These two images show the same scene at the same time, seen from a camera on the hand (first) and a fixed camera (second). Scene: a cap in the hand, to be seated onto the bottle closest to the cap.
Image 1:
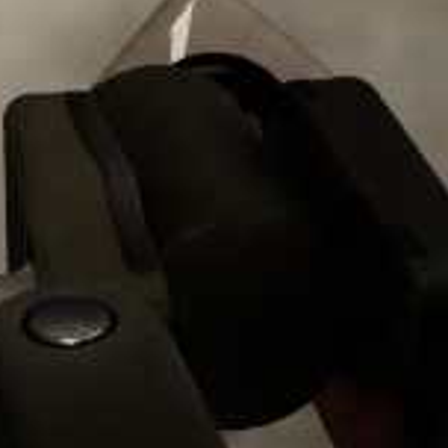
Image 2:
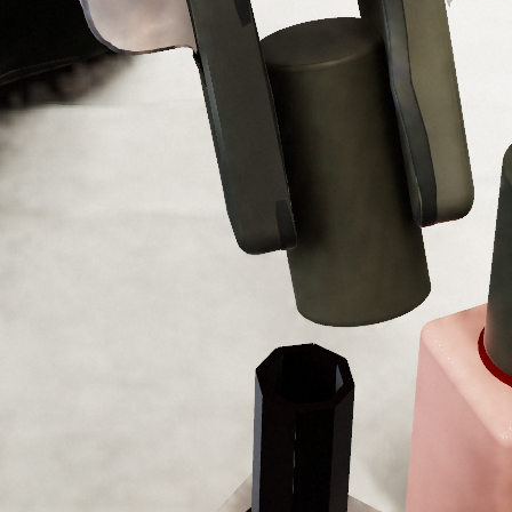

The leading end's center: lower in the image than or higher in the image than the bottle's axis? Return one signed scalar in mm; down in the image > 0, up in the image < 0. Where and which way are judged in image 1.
1.8
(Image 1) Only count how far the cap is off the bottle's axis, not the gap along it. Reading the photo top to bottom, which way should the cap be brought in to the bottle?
Toward the top
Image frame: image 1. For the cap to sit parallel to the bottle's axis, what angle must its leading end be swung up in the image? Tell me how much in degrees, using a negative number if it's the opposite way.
-20
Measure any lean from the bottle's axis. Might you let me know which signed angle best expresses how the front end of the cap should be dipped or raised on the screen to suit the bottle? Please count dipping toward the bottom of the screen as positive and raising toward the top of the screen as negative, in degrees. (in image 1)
+20°
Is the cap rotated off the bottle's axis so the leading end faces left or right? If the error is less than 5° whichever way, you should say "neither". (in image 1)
Left
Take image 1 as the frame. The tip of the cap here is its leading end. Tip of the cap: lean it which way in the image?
Right
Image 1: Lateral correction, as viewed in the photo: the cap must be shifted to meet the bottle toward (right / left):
Right
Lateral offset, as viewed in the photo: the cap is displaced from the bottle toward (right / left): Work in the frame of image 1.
Left
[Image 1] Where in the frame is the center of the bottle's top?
[231, 138]
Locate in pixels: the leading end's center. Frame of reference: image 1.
[153, 158]
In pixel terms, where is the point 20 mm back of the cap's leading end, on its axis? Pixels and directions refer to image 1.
[198, 247]
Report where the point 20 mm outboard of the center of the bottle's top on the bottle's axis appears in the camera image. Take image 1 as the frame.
[245, 136]
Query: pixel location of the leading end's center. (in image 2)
[363, 297]
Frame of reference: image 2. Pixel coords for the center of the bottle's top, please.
[304, 377]
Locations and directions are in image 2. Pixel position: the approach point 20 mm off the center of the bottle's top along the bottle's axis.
[310, 262]
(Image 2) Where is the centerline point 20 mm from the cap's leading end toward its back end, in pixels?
[337, 151]
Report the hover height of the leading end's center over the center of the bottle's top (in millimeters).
11.7 mm
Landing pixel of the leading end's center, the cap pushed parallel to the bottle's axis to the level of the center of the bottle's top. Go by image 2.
[359, 364]
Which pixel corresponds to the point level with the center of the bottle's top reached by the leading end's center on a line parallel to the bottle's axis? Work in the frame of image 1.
[150, 158]
